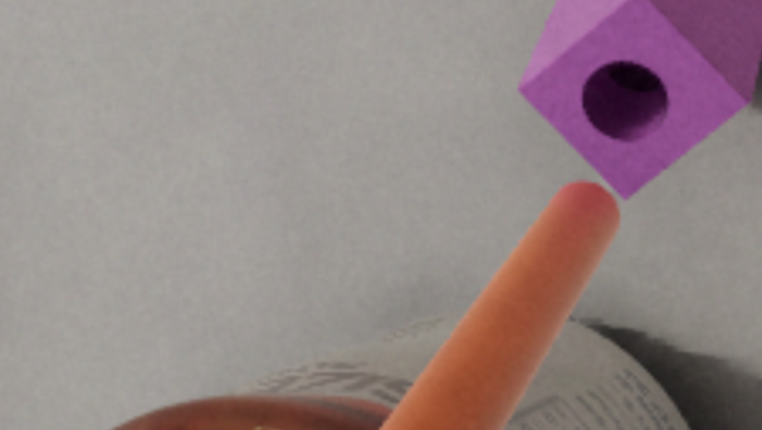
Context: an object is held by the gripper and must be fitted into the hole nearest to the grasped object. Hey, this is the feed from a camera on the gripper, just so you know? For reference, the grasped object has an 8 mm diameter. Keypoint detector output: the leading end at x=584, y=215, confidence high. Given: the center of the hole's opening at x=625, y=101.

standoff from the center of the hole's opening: 31.2 mm
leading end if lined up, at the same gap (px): x=585, y=218
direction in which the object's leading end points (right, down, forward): [0.22, -0.11, 0.97]

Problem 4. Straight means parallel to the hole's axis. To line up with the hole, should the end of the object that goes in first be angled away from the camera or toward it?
toward
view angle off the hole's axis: 25.6°
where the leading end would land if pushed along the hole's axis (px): x=624, y=99

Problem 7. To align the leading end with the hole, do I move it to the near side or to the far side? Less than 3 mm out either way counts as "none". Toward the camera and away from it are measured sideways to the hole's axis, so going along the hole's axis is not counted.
none
